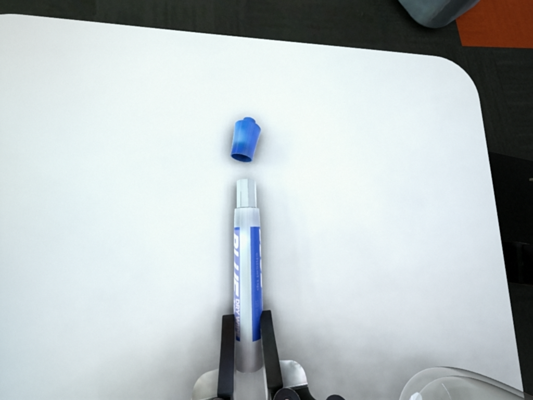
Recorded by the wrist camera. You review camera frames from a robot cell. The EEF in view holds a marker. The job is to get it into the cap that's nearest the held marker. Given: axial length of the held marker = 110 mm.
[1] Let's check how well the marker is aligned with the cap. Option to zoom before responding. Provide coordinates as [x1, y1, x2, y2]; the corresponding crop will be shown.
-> [190, 140, 300, 250]
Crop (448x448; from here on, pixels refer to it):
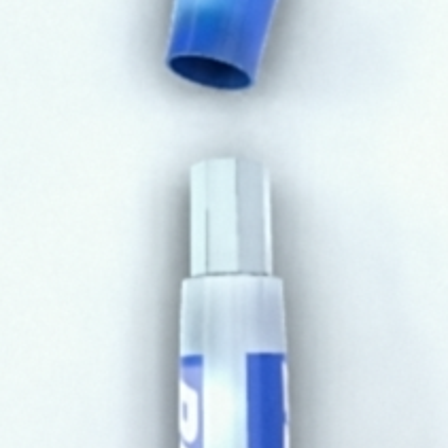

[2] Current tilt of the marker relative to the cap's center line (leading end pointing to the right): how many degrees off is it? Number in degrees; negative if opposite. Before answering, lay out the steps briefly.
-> Leading end at (230, 168)
30 mm back along its center line: (233, 350)
If it were straight, that would be at (193, 347)
The difference has a component of 39.1 px to the right
At about 6.29 px/mm, that's 39.1 / 6.29 = 6.2 mm
Its rear end leans asin(6.2 / 30) = 12° that way, so its leading end points to the left
Answer: -12

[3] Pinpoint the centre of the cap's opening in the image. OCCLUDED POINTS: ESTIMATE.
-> (210, 72)

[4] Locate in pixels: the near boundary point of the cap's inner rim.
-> (212, 57)

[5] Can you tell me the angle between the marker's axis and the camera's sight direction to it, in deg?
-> 75

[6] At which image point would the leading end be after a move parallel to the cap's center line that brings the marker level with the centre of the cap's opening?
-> (249, 76)
